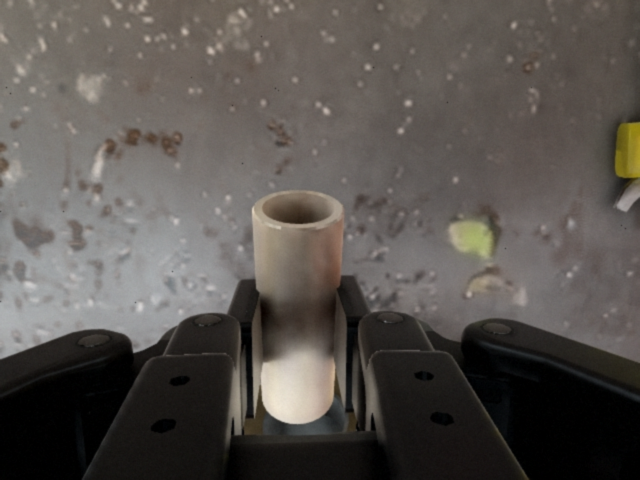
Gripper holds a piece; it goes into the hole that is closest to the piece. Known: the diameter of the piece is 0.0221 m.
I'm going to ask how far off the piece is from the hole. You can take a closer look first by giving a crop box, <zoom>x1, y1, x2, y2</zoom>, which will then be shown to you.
<zoom>60, 90, 450, 480</zoom>
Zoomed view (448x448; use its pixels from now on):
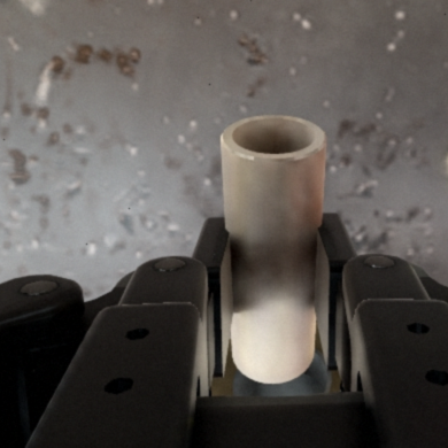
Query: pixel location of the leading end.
[273, 350]
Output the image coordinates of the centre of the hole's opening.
[282, 379]
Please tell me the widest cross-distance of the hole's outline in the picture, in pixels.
91
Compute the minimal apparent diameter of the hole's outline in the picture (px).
76
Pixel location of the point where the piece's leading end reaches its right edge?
[313, 344]
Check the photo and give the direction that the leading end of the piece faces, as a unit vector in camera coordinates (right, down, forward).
[-0.03, 0.87, 0.49]
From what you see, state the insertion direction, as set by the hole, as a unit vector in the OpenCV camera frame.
[0.11, 0.86, 0.50]
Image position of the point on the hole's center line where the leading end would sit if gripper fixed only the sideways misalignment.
[276, 349]
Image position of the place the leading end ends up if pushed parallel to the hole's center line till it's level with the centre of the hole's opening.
[278, 379]
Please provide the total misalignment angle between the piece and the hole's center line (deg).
8
